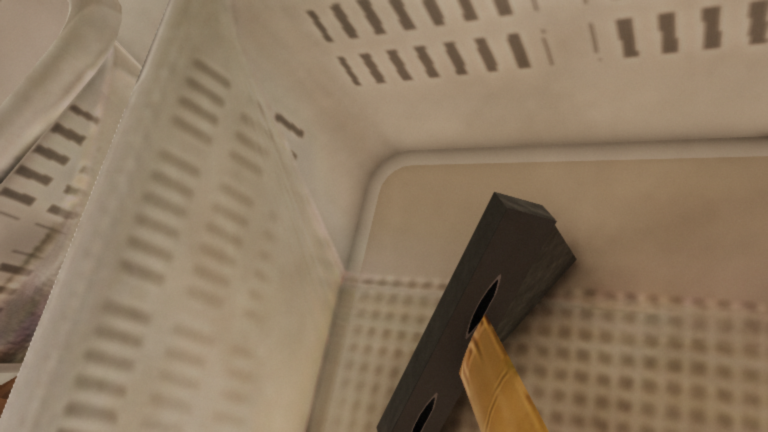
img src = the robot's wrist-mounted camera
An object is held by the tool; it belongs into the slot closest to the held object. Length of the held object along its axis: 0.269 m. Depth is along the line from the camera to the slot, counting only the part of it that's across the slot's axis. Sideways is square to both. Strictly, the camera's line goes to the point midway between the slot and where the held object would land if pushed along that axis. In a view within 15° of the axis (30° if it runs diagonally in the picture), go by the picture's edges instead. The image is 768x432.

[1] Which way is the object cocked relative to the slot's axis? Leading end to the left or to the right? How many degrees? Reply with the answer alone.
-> right, 1°
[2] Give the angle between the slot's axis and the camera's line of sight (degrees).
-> 43°
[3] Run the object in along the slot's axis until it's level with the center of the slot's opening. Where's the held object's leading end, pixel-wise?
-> [457, 315]
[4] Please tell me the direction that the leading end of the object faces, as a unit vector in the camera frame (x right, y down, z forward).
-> [-0.09, -0.31, 0.95]
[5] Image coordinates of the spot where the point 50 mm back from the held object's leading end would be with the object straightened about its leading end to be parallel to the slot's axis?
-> [513, 427]
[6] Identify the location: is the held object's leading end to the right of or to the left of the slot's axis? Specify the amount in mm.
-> left, 12.7 mm
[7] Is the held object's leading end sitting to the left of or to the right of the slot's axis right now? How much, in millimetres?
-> left, 12.7 mm
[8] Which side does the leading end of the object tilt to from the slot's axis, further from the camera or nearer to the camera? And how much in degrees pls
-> further, 13°
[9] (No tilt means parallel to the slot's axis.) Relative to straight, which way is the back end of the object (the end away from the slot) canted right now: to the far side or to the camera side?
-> Camera side
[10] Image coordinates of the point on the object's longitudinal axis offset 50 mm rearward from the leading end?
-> [501, 409]
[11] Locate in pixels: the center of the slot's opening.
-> [482, 307]
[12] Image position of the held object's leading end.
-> [472, 344]
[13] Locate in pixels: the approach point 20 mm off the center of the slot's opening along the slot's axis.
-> [497, 333]
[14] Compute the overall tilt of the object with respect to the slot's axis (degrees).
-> 13°
